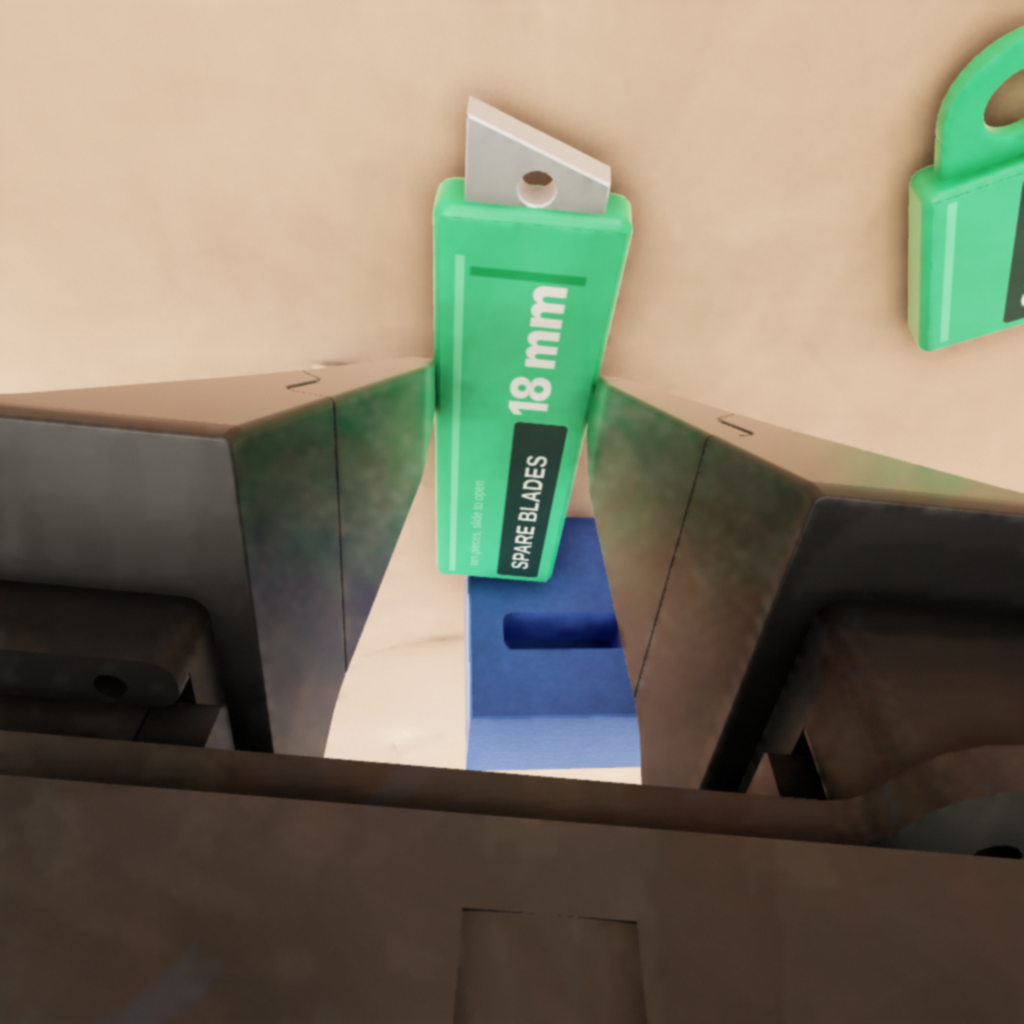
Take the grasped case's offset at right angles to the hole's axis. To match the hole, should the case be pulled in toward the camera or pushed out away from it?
Pulled in

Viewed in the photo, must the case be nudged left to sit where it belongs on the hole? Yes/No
No

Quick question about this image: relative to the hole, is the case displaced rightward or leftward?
It's displaced leftward.

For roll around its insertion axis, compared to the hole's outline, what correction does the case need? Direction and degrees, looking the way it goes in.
Counterclockwise 5.6°

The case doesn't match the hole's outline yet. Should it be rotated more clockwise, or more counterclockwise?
It should be rotated more counterclockwise.

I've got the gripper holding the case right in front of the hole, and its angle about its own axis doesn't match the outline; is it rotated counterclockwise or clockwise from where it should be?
It's rotated 5.6° clockwise from where it should be.
